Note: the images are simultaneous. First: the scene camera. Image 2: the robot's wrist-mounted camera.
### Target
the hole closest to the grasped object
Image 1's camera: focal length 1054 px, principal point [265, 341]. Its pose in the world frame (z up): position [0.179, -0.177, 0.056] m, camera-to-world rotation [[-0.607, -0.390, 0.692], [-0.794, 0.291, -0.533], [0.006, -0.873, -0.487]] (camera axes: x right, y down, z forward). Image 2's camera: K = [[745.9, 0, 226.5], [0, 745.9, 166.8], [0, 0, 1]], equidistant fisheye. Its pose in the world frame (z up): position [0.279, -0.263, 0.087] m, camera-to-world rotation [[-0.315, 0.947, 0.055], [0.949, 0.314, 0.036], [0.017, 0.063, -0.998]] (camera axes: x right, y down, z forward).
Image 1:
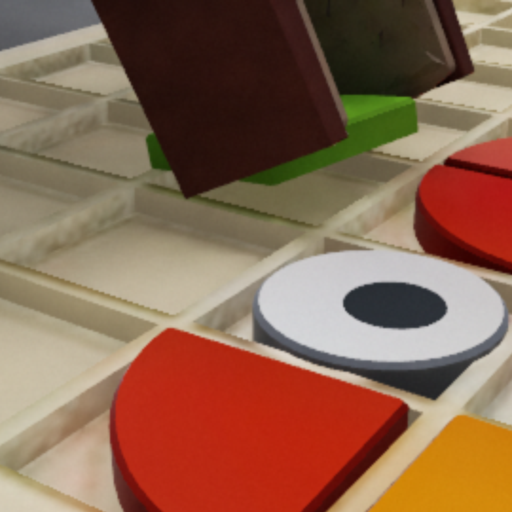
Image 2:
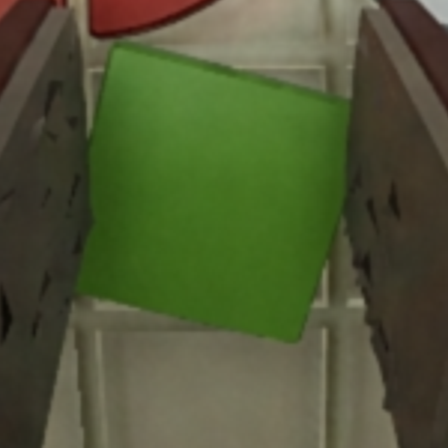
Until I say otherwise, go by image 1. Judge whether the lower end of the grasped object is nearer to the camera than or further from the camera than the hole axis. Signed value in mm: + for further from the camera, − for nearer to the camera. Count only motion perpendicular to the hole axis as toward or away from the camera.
-0.4
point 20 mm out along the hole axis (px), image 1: [284, 24]
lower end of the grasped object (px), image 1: [282, 149]
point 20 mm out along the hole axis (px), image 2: [205, 212]
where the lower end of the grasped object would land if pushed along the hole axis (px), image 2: [210, 188]
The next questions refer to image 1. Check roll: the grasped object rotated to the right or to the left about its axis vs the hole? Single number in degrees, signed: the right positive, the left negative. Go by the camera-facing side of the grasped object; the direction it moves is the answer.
-16
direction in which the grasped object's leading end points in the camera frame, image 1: [0.15, 0.91, 0.38]
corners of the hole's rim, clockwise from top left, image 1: [144, 182], [254, 131], [414, 165], [317, 226]
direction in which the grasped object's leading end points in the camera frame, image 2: [-0.02, -0.25, 0.97]
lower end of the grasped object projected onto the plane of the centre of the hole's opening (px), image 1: [282, 174]
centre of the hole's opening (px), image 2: [207, 189]
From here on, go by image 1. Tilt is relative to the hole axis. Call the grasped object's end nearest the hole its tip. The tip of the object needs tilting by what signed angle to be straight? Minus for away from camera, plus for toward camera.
-6°
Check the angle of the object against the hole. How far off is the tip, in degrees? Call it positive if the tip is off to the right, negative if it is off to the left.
+9°
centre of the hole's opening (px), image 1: [282, 173]
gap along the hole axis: 3.5 mm
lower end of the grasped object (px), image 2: [210, 191]
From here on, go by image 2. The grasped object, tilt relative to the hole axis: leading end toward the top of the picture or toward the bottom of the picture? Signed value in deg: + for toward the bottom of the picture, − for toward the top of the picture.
-11
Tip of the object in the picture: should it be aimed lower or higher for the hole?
lower
